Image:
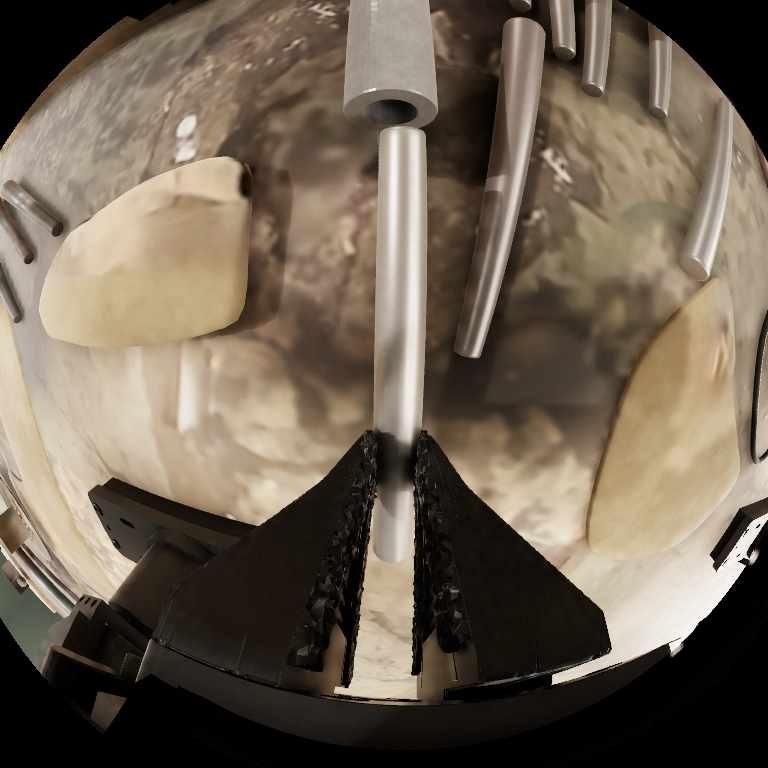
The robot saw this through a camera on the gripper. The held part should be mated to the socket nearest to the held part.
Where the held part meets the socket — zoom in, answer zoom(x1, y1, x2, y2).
zoom(260, 10, 570, 320)
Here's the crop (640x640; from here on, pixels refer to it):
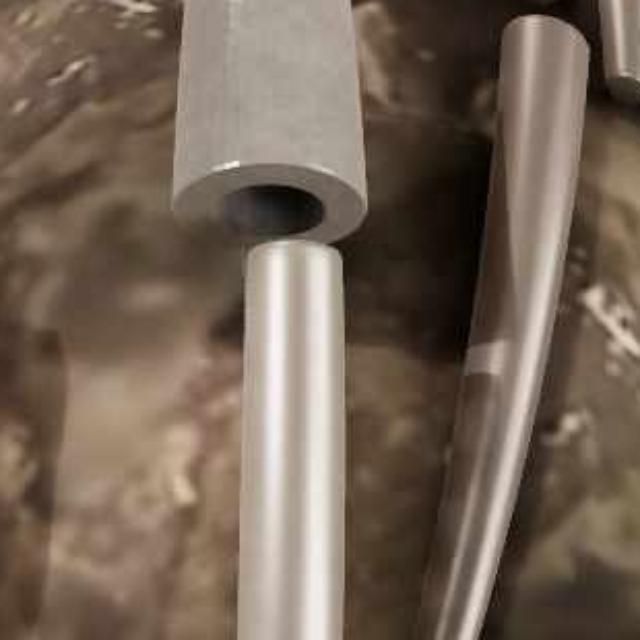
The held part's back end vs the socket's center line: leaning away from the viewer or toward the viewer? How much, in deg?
away, 11.0°
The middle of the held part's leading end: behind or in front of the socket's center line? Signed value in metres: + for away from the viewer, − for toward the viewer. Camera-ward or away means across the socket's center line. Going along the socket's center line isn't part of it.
-0.0021
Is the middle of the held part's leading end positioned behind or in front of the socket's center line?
in front
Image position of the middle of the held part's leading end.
(294, 250)
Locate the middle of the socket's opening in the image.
(269, 212)
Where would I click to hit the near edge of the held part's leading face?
(295, 237)
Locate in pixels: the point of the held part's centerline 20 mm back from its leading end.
(293, 414)
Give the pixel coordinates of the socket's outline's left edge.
(212, 214)
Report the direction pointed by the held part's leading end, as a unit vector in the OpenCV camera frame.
[0.00, -0.87, -0.50]
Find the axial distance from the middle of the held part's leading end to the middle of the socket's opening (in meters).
0.0068 m
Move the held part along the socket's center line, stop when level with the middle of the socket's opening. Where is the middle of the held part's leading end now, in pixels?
(293, 203)
